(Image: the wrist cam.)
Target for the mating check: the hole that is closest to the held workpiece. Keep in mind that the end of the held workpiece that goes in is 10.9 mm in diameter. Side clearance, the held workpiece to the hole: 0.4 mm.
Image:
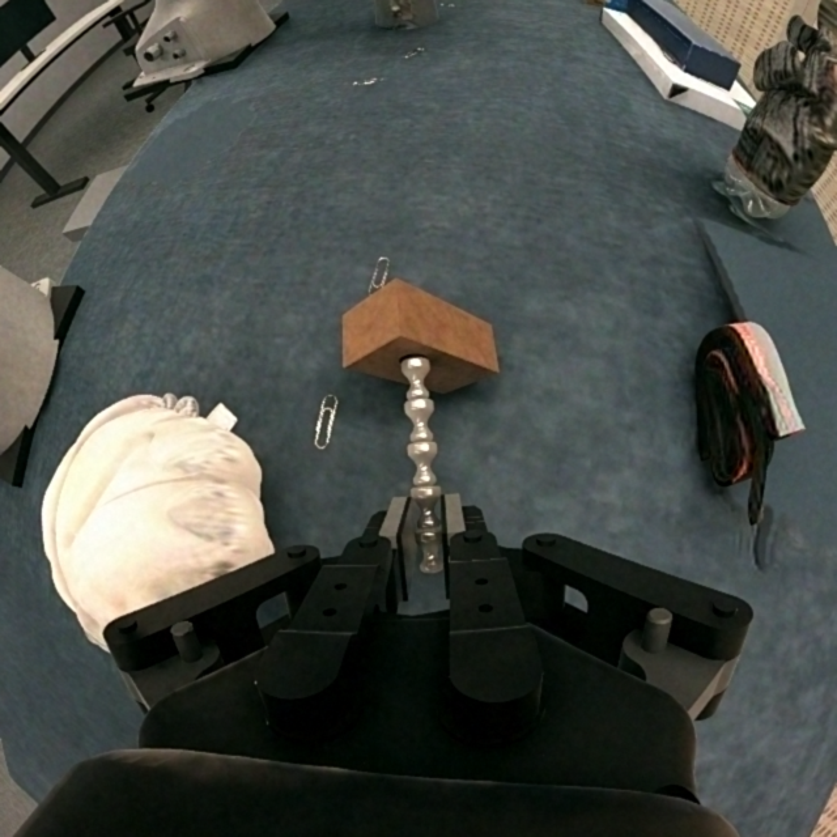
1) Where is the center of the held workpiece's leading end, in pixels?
(415,361)
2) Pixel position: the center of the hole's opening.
(413,359)
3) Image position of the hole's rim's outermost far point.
(413,365)
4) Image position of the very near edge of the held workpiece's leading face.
(414,356)
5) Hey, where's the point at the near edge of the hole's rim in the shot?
(412,353)
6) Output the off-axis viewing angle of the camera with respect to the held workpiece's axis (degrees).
72 deg
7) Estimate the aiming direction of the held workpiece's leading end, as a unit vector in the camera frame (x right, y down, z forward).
[-0.08, -0.98, 0.18]
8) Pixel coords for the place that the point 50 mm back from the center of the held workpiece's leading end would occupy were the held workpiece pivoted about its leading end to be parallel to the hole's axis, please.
(426,491)
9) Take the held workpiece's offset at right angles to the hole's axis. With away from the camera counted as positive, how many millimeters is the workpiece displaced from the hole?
-3.9 mm
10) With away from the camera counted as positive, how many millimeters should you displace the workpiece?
3.9 mm
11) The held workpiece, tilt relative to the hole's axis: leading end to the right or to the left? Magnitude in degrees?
0 deg
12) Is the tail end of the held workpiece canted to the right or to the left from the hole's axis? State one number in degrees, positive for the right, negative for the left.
0
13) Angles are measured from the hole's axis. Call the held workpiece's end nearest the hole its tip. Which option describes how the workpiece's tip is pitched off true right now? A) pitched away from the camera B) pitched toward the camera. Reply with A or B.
B
